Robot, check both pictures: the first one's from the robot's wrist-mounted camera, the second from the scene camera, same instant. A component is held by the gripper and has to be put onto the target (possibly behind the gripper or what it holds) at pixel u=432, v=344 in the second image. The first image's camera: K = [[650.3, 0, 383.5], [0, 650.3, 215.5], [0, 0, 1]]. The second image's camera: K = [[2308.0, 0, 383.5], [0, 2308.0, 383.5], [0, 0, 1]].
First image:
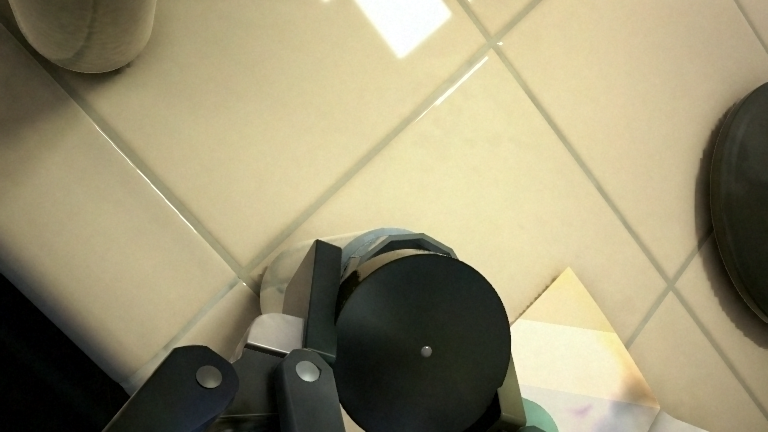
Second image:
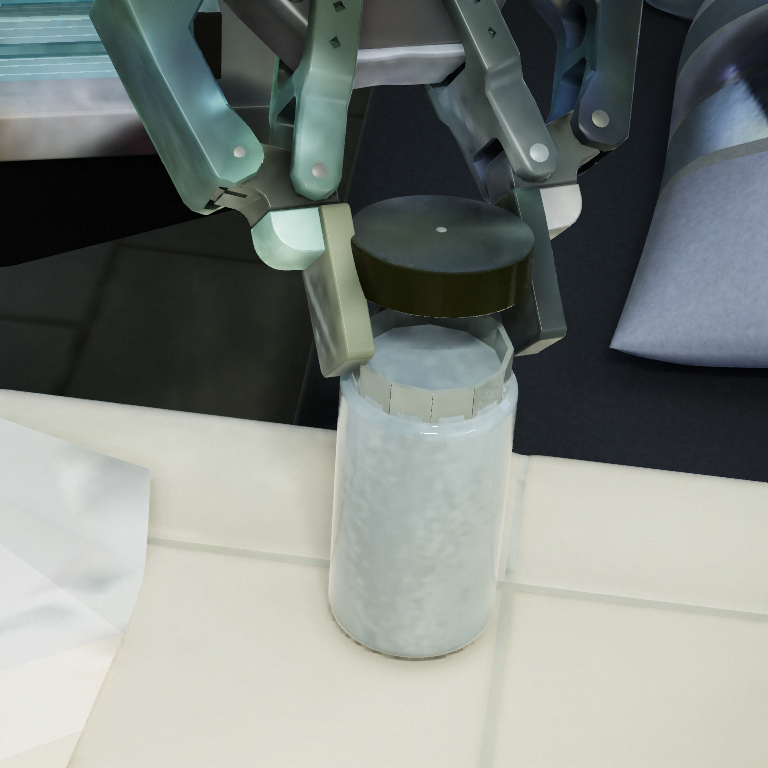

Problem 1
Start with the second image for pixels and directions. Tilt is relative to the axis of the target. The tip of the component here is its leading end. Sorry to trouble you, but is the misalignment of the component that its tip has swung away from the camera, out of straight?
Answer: No
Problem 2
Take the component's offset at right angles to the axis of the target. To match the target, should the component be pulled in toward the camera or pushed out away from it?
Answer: Pulled in
